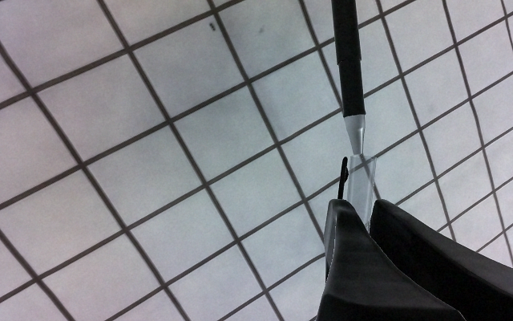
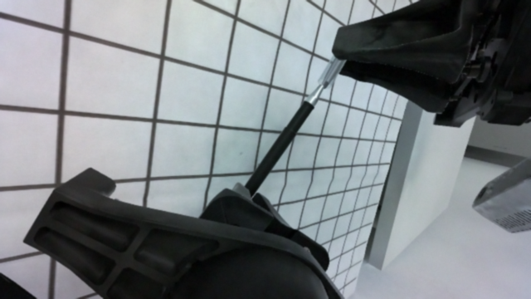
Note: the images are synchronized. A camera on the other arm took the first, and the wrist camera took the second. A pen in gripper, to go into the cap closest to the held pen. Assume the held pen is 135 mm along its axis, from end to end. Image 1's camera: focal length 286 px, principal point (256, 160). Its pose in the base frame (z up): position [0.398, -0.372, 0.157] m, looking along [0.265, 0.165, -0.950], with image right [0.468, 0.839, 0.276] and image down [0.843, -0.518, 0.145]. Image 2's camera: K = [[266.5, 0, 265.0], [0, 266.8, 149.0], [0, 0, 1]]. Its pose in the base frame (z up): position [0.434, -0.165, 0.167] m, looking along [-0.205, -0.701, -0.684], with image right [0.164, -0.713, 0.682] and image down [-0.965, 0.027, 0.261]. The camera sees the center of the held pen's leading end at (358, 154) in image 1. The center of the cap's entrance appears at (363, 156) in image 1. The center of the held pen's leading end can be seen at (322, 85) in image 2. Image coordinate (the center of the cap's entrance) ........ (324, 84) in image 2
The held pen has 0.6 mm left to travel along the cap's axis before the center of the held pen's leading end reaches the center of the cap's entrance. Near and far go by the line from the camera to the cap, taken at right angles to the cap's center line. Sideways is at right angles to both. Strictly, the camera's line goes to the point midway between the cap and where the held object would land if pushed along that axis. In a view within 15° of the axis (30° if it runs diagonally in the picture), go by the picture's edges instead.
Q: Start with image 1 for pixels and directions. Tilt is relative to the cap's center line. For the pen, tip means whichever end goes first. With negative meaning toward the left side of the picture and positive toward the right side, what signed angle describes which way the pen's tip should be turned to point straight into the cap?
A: -10.3°
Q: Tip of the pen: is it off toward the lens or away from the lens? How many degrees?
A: Toward the lens, 5.3°
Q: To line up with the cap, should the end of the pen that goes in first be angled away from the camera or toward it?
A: away
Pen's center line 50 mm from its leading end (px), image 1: (345, 28)
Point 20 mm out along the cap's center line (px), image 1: (368, 104)
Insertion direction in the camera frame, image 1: [-0.04, 0.99, 0.15]
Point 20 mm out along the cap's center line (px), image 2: (309, 108)
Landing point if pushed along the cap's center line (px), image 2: (322, 84)
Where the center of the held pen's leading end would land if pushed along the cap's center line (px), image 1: (358, 156)
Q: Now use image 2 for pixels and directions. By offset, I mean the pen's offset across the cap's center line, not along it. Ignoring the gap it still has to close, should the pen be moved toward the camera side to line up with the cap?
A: Yes
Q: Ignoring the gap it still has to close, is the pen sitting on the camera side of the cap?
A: No
